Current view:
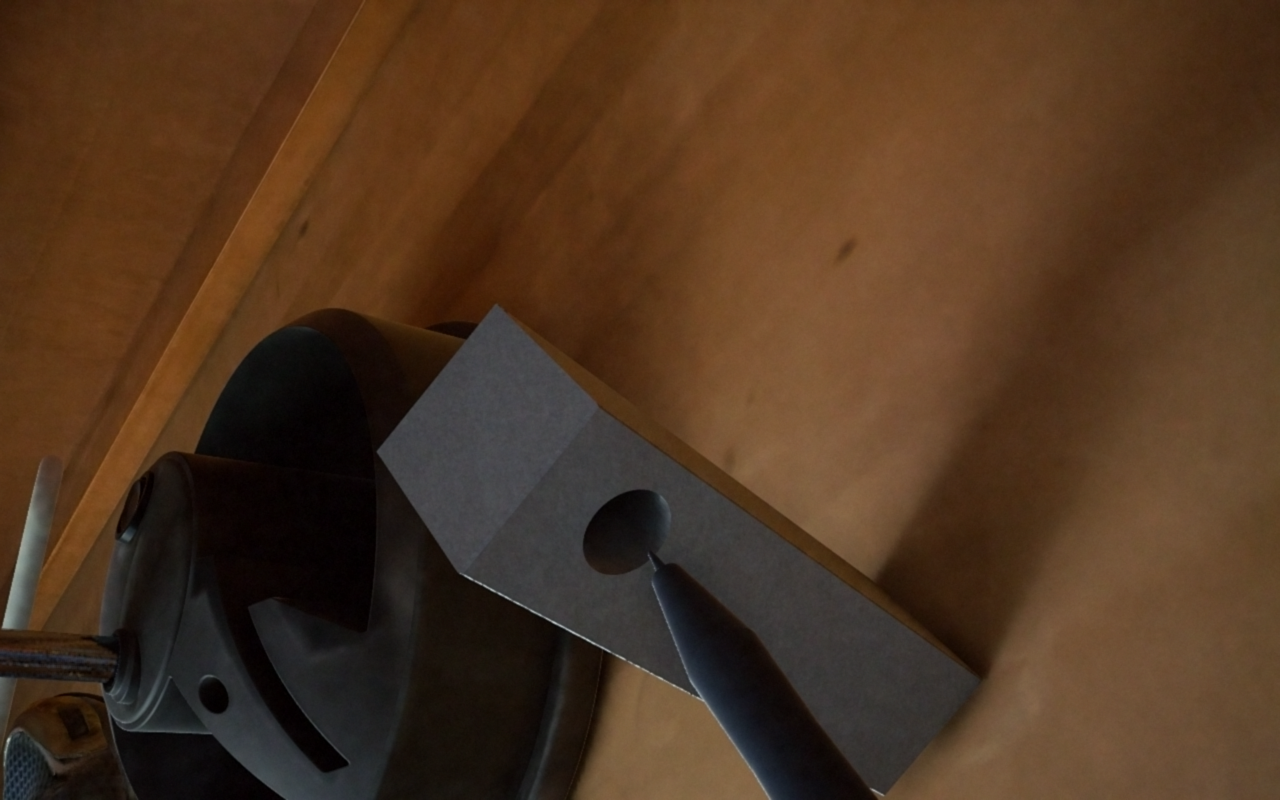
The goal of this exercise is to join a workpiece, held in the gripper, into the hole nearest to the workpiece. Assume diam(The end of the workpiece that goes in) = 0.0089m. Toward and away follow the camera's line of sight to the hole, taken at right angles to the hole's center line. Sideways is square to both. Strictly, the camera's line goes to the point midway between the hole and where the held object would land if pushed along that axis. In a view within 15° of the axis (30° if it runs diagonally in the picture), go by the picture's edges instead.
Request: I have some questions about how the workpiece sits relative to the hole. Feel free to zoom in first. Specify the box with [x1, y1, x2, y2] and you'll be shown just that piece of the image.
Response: [390, 310, 790, 710]
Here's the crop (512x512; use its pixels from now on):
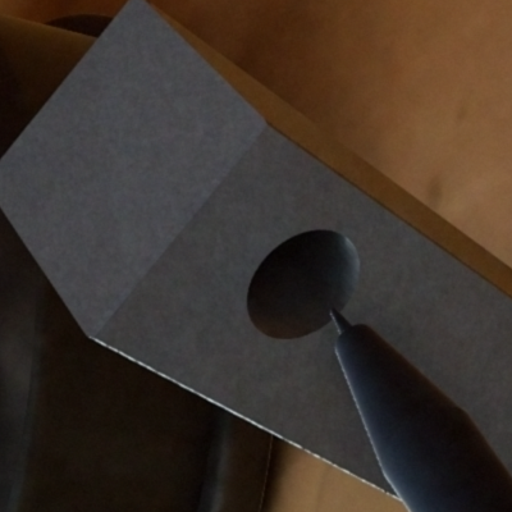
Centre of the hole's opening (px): (304,285)
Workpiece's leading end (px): (332,309)
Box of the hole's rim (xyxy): [246, 229, 359, 338]
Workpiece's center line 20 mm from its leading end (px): (428,447)
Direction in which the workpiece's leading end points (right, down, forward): [-0.41, -0.50, 0.76]
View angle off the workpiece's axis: 46°
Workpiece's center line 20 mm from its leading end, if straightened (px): (444,433)
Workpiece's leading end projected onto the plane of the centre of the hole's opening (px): (282,253)
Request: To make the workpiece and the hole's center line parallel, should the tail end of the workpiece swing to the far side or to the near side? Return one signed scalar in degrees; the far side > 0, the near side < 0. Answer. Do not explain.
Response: 0
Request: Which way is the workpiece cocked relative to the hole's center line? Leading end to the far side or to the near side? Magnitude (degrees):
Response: 0°
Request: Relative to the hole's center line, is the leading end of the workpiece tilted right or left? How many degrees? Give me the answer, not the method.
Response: Right, 5°
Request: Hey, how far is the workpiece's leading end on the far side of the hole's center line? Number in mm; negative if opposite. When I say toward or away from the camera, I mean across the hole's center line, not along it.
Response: -5.3
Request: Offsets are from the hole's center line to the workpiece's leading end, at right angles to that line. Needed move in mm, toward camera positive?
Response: -5.3 mm
